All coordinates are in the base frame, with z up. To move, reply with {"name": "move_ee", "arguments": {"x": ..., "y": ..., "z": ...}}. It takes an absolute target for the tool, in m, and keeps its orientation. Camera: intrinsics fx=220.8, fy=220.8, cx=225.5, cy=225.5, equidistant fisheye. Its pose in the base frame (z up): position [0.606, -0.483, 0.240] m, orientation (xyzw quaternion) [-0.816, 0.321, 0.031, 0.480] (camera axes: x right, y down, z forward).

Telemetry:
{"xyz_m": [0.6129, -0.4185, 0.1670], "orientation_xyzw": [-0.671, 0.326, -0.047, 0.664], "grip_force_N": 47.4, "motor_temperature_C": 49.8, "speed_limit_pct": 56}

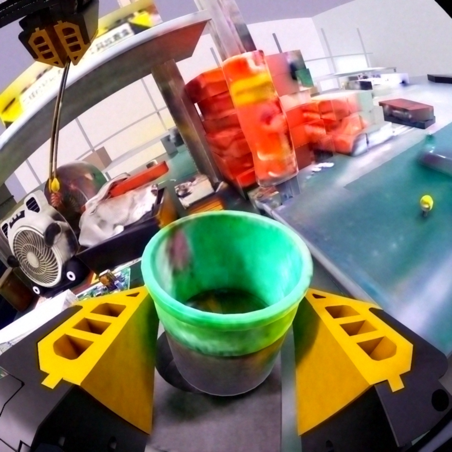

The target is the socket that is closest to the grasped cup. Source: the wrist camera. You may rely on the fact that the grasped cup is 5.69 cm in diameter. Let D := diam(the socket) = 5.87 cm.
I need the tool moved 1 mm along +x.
{"name": "move_ee", "arguments": {"x": 0.6139, "y": -0.4185, "z": 0.1670}}

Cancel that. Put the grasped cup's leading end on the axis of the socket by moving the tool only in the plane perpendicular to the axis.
{"name": "move_ee", "arguments": {"x": 0.6042, "y": -0.4071, "z": 0.1713}}
